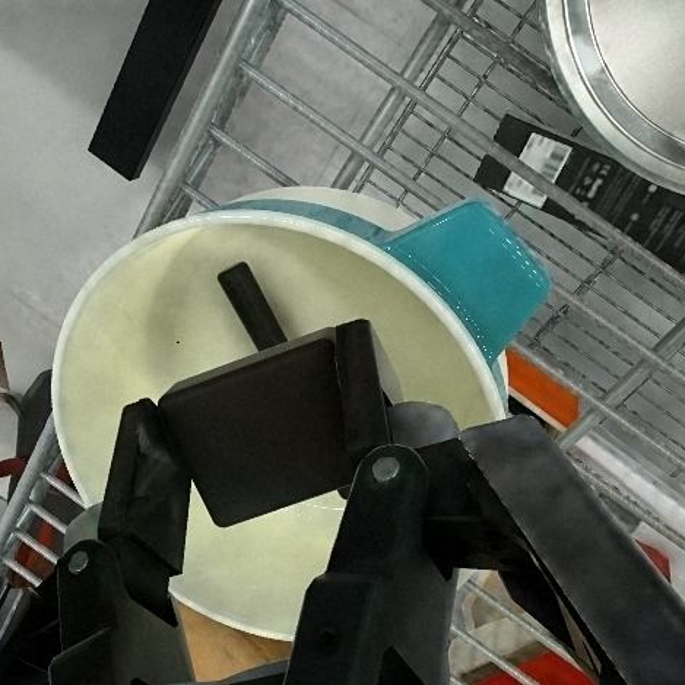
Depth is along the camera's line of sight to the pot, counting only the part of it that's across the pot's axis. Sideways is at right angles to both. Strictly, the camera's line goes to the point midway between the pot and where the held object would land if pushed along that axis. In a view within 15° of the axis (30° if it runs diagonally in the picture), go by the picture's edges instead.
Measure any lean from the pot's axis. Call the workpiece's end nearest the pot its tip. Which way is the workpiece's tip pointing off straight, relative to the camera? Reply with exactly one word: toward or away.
away
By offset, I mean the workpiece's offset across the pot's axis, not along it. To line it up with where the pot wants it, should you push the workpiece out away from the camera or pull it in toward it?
Push out
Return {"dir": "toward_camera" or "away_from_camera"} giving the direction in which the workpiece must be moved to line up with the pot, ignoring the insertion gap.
{"dir": "away_from_camera"}
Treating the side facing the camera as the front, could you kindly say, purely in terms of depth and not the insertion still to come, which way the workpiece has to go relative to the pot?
Toward the back
